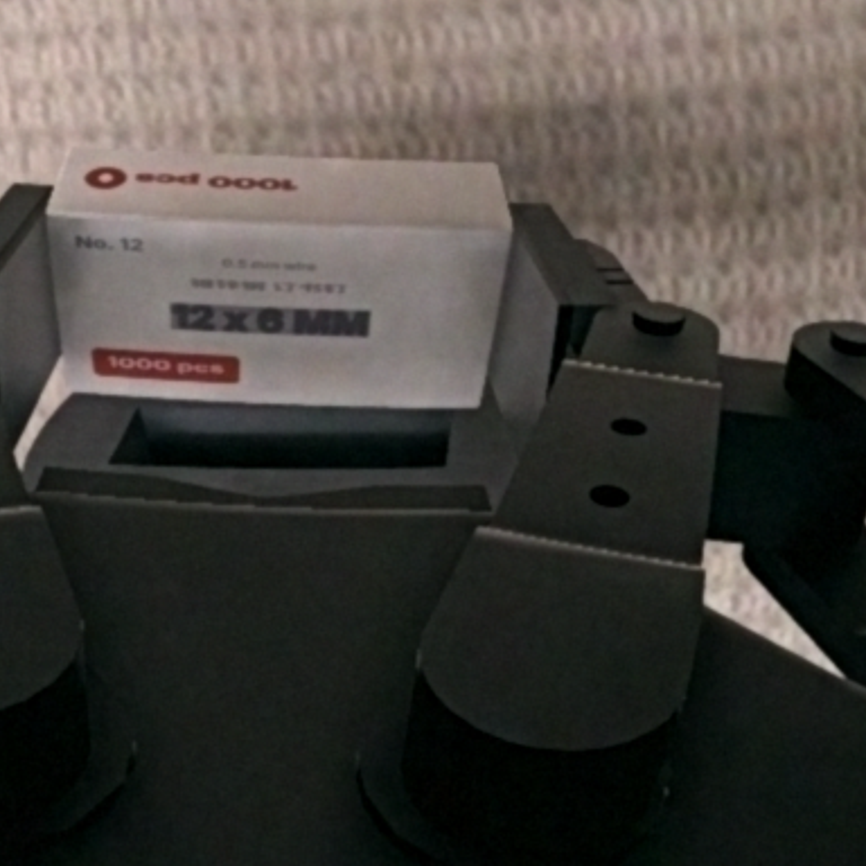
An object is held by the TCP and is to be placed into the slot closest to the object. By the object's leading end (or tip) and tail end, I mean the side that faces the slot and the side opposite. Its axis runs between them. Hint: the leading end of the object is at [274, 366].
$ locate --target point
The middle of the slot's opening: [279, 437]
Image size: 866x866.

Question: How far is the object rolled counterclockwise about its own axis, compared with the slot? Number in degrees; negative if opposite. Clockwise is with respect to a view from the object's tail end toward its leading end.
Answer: +10
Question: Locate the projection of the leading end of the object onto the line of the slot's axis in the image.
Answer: [247, 299]
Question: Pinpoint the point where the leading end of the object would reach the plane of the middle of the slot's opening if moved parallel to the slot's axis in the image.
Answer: [306, 510]
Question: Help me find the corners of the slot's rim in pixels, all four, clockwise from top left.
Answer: [137, 406], [454, 403], [445, 467], [107, 464]
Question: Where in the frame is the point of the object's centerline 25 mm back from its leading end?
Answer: [279, 221]
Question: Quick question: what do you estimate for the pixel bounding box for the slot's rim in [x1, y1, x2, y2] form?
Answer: [107, 403, 454, 467]
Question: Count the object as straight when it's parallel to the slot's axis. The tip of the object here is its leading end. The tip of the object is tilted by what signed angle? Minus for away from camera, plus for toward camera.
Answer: -10°
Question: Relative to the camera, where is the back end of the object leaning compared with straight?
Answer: Toward the camera
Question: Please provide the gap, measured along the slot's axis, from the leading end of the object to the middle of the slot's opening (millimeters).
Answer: 27.6 mm
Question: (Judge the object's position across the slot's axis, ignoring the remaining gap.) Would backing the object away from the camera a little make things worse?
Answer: No
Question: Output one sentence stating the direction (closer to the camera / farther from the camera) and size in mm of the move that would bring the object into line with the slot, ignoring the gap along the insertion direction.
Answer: Move it 19.4 mm farther from the camera.
